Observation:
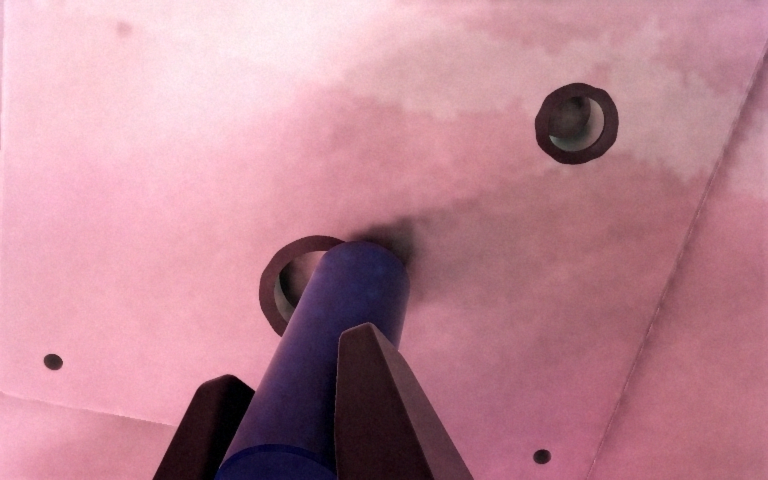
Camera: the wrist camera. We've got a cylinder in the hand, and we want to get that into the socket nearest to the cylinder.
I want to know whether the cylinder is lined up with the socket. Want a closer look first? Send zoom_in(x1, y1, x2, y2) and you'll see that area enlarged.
zoom_in(230, 80, 630, 480)
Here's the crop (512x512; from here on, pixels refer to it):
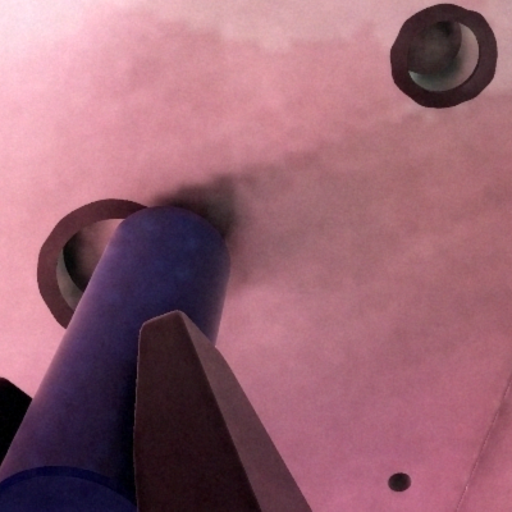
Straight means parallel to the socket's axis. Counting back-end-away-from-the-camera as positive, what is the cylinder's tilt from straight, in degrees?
3 degrees
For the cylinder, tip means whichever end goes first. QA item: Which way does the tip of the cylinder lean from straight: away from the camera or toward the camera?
The tip leans 3° toward the camera.
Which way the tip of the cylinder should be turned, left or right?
It should be turned to the left.
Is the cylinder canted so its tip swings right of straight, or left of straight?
Right
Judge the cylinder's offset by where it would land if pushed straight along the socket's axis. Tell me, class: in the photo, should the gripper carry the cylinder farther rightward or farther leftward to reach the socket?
It should carry it farther leftward.
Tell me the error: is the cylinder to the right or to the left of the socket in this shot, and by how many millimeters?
To the right, 6.0 millimeters
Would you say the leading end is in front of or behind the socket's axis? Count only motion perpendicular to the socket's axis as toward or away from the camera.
in front
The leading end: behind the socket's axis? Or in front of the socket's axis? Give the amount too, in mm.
in front, 4.9 mm
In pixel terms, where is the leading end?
(168, 261)
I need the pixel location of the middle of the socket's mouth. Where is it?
(120, 278)
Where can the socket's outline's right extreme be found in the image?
(184, 286)
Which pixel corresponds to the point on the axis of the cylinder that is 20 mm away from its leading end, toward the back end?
(138, 346)
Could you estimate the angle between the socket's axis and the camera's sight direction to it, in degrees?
28 degrees
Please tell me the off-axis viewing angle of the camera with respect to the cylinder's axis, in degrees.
29 degrees
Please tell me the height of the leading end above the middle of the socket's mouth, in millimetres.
3.1 mm
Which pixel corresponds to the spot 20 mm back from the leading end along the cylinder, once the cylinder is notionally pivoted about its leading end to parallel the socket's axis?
(162, 342)
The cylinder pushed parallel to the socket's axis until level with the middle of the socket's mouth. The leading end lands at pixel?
(169, 250)
